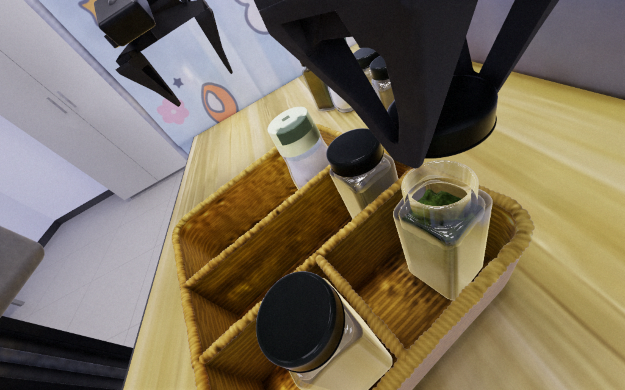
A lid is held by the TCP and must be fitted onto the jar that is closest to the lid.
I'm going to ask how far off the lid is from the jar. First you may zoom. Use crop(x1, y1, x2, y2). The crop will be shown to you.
crop(360, 80, 520, 240)
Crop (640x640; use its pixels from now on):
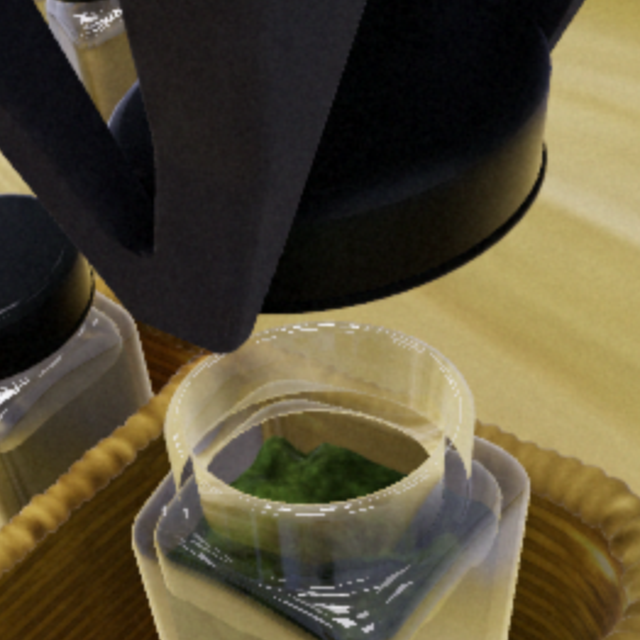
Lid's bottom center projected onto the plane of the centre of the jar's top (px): (324, 381)
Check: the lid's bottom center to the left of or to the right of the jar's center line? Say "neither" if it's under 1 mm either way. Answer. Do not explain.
Right
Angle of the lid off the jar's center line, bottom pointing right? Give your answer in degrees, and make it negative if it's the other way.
0
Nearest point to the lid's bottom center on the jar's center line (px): (290, 218)
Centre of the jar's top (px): (307, 409)
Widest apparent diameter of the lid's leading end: 436 px
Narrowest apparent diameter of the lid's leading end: 225 px
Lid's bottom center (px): (311, 188)
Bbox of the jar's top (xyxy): [163, 315, 473, 518]
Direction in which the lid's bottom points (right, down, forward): [0.40, 0.64, 0.65]
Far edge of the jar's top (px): (301, 316)
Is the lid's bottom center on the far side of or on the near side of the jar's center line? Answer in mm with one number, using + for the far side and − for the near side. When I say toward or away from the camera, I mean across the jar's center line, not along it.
5
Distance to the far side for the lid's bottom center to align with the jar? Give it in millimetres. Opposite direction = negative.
-5
